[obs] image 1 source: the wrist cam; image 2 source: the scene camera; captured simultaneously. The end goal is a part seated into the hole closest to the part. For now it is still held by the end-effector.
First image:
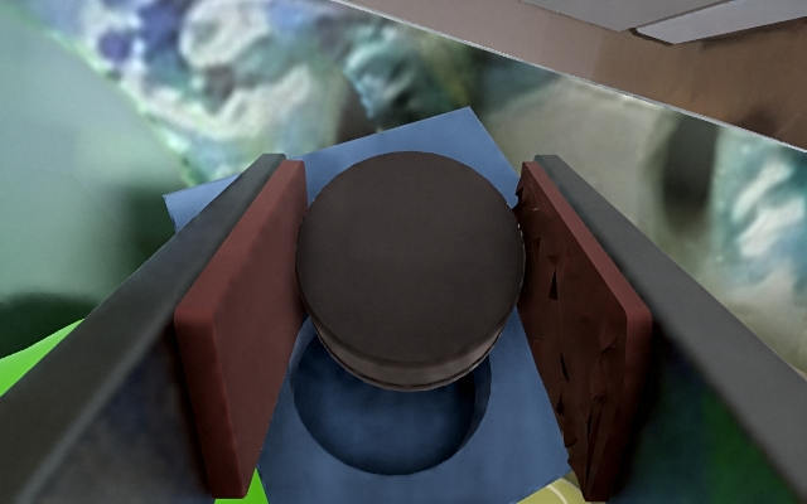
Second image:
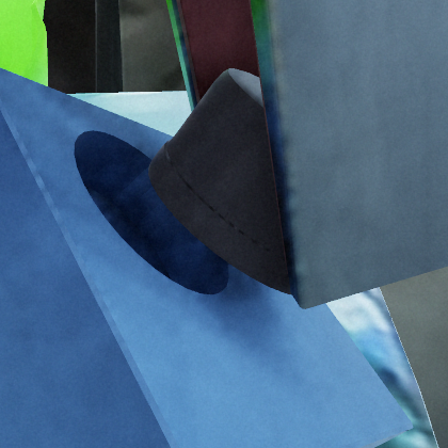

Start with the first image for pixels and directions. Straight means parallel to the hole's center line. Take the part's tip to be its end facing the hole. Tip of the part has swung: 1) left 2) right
2
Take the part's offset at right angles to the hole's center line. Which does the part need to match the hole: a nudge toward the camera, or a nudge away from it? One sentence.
It needs a nudge toward the camera.
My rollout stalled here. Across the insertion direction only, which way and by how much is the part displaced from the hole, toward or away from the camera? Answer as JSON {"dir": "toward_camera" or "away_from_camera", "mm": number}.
{"dir": "away_from_camera", "mm": 11.4}
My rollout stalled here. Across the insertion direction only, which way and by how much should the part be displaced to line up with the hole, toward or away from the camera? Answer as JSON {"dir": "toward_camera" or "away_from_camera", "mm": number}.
{"dir": "toward_camera", "mm": 11.4}
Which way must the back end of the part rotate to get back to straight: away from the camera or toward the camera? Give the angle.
Away from the camera, 9°
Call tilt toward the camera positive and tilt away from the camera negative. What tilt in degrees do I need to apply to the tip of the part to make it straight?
+9°
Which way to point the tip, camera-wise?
Toward the camera.
